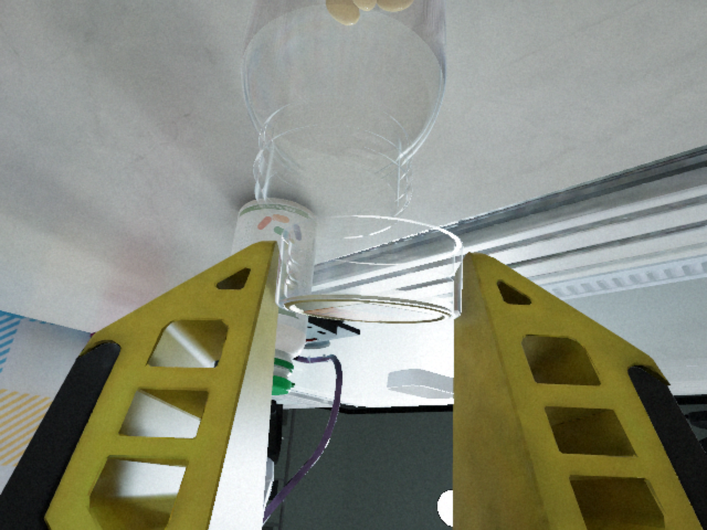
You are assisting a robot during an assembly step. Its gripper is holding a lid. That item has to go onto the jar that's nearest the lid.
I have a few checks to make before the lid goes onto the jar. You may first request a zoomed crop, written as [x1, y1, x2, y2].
[190, 100, 580, 490]
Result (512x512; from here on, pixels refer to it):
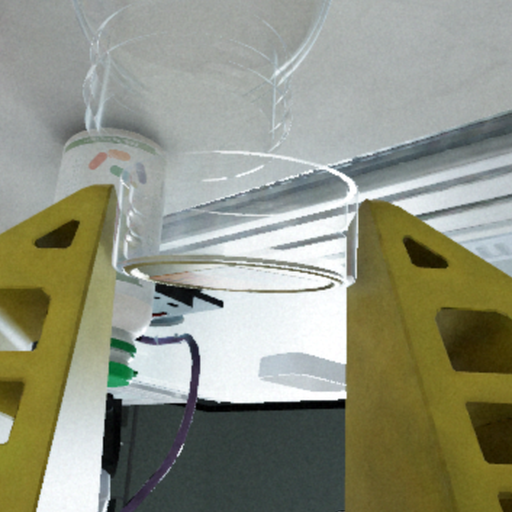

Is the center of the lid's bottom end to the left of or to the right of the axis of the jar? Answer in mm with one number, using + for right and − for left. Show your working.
Leading end at (238, 188), jar at (184, 136)
Gap along the axis ≈ 7.9 mm
Pushed straight on, it lands at (240, 147)
Its miss has a component of 56.4 px right
Scale that way ≈ 5.93 px/mm
Offset = 56.4 / 5.93 = 9.5 mm
=> 9.5

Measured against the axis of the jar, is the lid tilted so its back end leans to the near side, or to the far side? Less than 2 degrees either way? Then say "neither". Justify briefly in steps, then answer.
If it were straight, the lid would be seen about 64° from end-on
It's seen about 75° from end-on
Its back end leans 75 - 64 = 11° to the far side, so its leading end points to the near side
=> far side

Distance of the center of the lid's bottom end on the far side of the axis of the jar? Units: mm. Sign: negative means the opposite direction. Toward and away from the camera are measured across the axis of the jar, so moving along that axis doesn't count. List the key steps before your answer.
Leading end at (238, 188), jar at (184, 136)
Gap along the axis ≈ 7.9 mm
Pushed straight on, it lands at (240, 147)
Its miss has a component of 6.5 px to the far side
Scale that way ≈ 3.03 px/mm
Offset = 6.5 / 3.03 = 2.1 mm
=> 2.1

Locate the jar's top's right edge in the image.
(284, 144)

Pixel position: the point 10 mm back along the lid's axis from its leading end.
(234, 248)

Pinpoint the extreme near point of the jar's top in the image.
(185, 75)

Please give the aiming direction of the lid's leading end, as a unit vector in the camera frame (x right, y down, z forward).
[0.07, -0.97, 0.22]

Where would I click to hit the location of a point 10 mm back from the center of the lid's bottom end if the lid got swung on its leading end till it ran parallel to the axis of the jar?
(234, 245)
